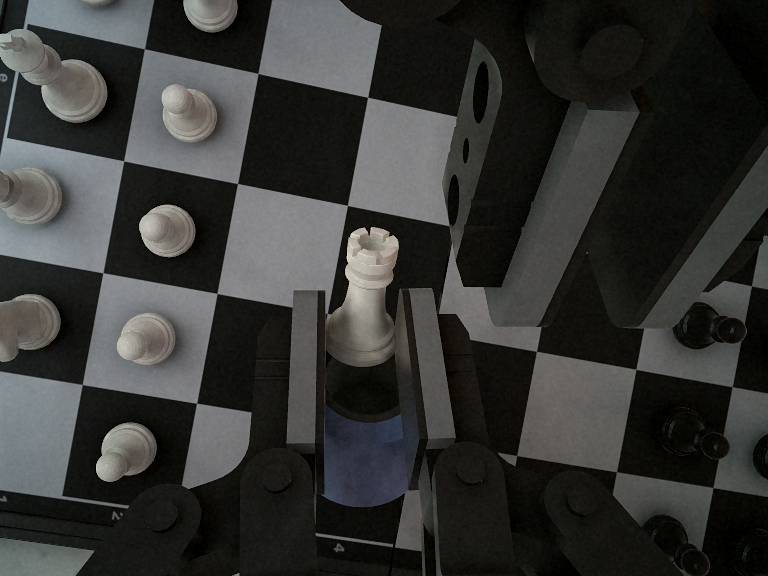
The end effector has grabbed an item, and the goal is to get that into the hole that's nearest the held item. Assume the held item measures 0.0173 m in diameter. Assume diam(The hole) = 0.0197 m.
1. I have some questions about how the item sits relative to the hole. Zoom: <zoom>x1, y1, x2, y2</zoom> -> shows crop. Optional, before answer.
<zoom>270, 160, 550, 440</zoom>
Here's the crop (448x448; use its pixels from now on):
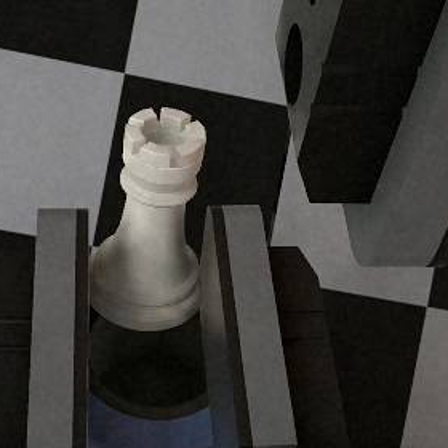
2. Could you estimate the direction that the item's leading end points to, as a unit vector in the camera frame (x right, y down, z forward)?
[-0.12, 0.76, 0.64]
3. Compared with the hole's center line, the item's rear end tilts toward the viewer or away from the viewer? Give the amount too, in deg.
9 deg away
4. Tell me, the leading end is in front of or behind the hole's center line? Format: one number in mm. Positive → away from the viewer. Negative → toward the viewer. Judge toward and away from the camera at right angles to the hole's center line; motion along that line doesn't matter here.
6.7
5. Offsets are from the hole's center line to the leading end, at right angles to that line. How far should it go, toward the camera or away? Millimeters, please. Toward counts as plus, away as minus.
+6.7 mm
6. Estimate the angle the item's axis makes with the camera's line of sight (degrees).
46
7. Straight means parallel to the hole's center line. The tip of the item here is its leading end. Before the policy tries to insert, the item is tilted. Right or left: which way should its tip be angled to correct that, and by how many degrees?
Right, 2 degrees
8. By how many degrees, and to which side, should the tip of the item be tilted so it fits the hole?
2° to the right
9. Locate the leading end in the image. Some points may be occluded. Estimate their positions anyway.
x=143, y=290
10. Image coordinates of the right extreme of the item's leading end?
x=202, y=297
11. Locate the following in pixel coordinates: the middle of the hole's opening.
x=156, y=347
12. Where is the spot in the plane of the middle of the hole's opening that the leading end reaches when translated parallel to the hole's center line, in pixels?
x=141, y=308
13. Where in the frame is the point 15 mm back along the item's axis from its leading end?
x=154, y=211
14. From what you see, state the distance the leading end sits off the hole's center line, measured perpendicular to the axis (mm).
7.2
